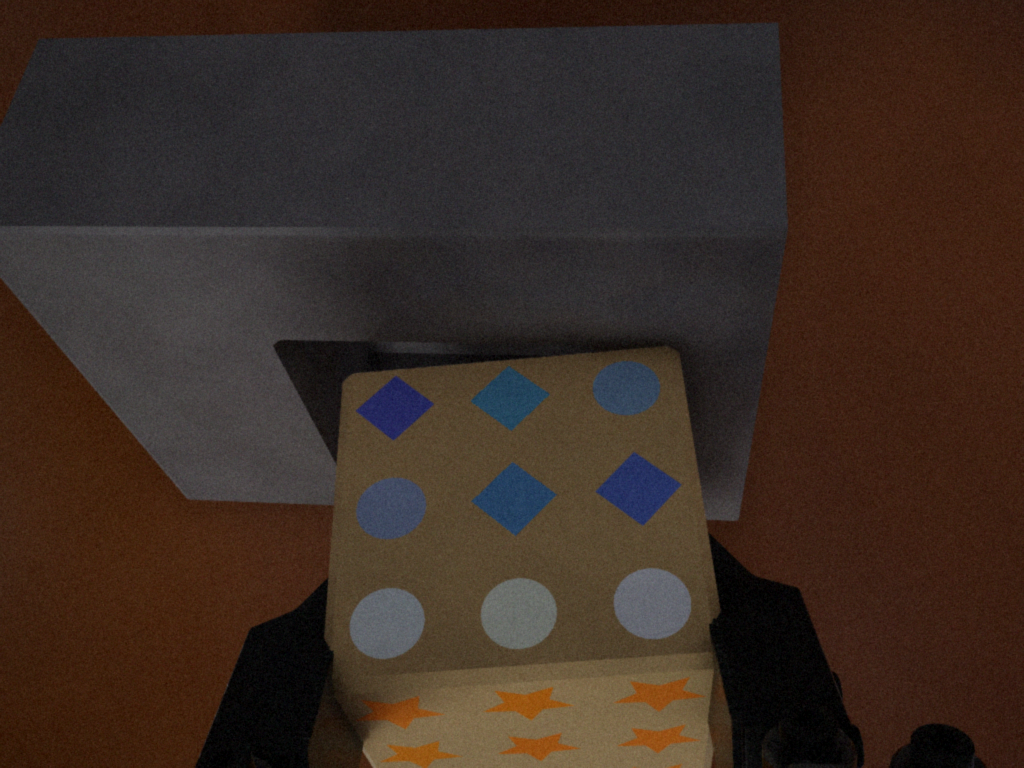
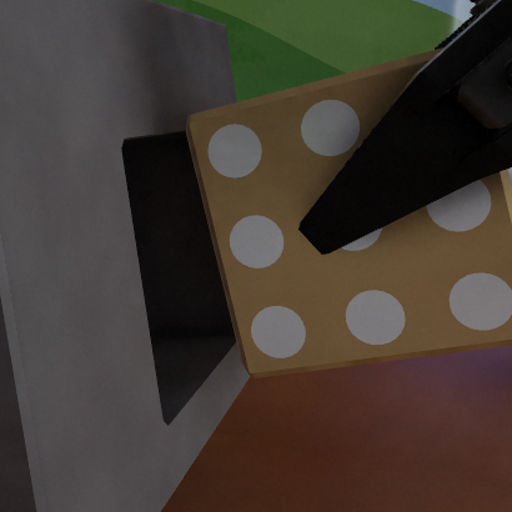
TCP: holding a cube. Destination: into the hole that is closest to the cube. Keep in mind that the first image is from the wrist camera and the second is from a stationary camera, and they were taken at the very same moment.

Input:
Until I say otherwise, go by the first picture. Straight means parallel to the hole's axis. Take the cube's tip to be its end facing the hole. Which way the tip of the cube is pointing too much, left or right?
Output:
It points too much to the left.

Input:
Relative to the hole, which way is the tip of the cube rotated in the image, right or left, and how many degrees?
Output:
Left, 7 degrees

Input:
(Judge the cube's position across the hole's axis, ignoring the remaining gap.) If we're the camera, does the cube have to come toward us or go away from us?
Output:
away from us

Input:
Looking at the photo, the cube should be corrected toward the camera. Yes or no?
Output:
No

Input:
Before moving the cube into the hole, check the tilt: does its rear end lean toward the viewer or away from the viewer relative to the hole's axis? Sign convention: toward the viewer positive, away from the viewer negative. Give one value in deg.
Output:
7

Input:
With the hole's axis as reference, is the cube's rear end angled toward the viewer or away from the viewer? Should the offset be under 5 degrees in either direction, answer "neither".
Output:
Toward

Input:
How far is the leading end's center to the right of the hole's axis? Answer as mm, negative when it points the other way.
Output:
12.6

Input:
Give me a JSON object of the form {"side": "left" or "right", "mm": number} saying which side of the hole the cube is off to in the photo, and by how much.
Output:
{"side": "right", "mm": 12.6}
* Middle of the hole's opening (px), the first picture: (454, 423)
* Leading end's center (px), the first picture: (523, 445)
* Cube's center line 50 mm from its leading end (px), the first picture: (536, 725)
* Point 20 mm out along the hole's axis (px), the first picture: (441, 524)
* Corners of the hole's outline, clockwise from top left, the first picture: (269, 339), (597, 345), (608, 492), (346, 482)
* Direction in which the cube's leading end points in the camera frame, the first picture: [-0.03, -0.80, 0.60]
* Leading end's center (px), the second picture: (231, 229)
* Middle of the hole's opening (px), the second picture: (192, 254)
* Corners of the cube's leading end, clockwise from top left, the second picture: (179, 117), (223, 118), (269, 308), (243, 382)
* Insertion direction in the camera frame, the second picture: [-0.89, 0.11, 0.43]
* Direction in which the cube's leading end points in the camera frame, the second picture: [-0.92, 0.22, 0.31]
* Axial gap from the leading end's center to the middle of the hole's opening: 5.5 mm
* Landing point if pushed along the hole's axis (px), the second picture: (209, 230)
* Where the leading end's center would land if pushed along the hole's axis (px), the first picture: (525, 417)
